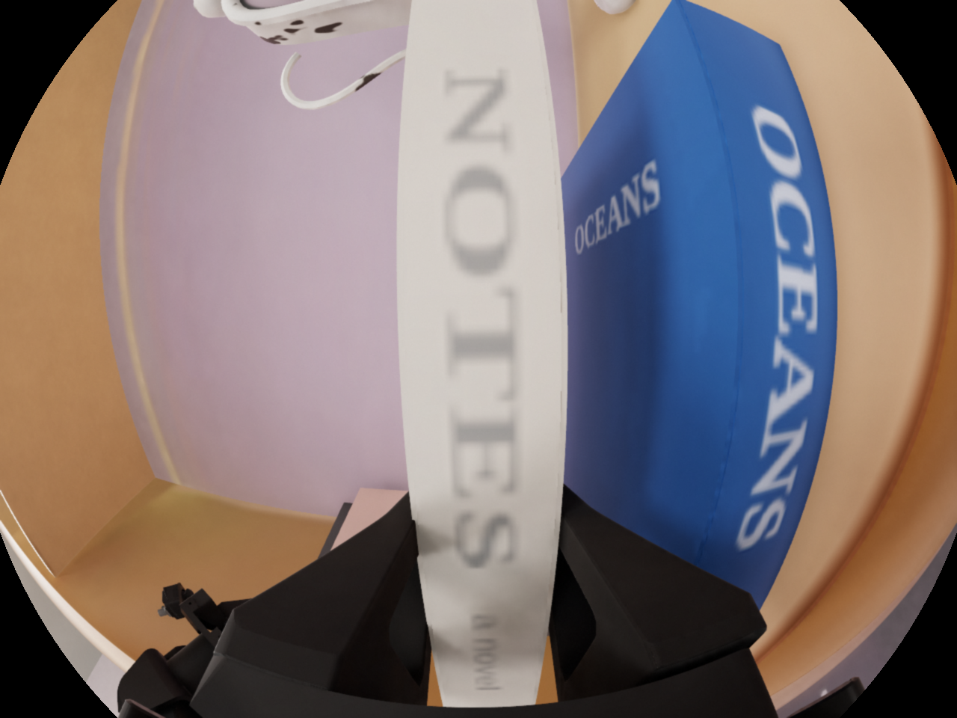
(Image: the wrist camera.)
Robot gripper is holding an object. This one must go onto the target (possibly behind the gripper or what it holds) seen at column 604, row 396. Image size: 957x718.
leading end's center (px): (520, 390)
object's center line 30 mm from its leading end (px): (449, 391)
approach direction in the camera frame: [1.00, 0.00, 0.00]
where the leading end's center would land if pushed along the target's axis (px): (598, 389)
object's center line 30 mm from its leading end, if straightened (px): (449, 390)

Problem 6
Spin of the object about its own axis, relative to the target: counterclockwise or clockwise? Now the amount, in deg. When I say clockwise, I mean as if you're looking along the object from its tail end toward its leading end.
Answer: counterclockwise, 1°

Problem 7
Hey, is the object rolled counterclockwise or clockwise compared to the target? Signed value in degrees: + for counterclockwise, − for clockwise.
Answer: 1

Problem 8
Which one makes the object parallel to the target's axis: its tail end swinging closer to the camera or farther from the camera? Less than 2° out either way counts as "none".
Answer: none

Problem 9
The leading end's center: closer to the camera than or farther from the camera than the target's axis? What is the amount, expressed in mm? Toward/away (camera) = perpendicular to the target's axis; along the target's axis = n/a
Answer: farther, 7 mm

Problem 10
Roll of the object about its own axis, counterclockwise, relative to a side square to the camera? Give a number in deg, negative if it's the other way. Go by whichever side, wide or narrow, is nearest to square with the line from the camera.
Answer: -12

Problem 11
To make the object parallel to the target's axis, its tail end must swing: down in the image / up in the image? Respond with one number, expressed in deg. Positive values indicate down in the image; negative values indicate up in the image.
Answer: -1

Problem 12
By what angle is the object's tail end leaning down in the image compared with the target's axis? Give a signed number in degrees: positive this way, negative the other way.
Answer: 1
